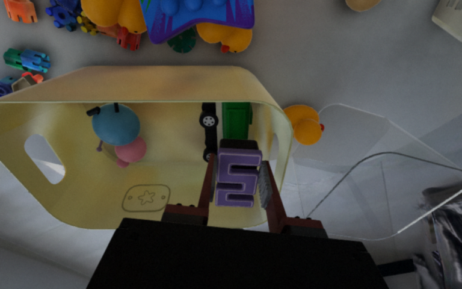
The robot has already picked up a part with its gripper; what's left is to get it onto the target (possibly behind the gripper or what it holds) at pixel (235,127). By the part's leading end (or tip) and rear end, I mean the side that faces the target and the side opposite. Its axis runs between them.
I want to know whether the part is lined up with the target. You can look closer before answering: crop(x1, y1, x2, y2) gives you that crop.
crop(190, 50, 340, 200)
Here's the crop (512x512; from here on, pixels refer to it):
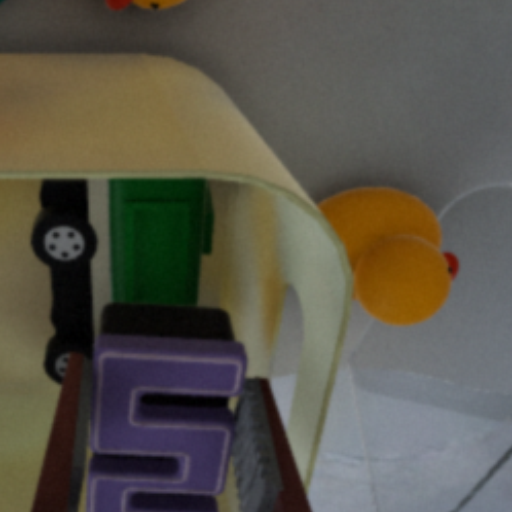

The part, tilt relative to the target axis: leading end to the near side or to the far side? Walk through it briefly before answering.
Leading end at x=156, y=389
20 mm back along its center line: x=159, y=430
If it were straight, that would be at x=158, y=437
The difference has a component of 6.1 px to the near side
At about 2.35 px/mm, that's 6.1 / 2.35 = 2.6 mm
Its rear end leans asin(2.6 / 20) = 7° that way, so its leading end points to the far side
Answer: Far side

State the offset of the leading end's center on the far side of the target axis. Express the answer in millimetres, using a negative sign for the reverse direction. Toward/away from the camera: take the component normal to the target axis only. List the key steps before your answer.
Leading end at x=156, y=389, target at x=155, y=264
Gap along the axis ≈ 26.3 mm
Pushed straight on, it lands at x=154, y=335
Its miss has a component of 70.5 px to the far side
Scale that way ≈ 2.42 px/mm
Offset = 70.5 / 2.42 = 29.1 mm
Answer: 29.1

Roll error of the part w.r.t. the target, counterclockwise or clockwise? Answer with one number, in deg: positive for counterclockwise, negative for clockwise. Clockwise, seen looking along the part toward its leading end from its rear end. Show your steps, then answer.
Across its leading end, its midline runs from x=99, y=386 to x=213, y=392
Matched to the target, that would run from x=99, y=389 to x=214, y=388
So it's rolled about 4° clockwise
Answer: -4

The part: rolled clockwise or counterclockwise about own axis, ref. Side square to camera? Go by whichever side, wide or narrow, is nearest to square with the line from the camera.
Clockwise

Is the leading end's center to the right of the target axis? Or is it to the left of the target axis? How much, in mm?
1.7 mm left

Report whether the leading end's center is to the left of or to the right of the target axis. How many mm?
1.7 mm left
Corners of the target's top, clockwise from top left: x=123, y=201, x=191, y=201, x=184, y=320, x=124, y=320
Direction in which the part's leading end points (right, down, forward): [-0.02, -0.52, 0.85]
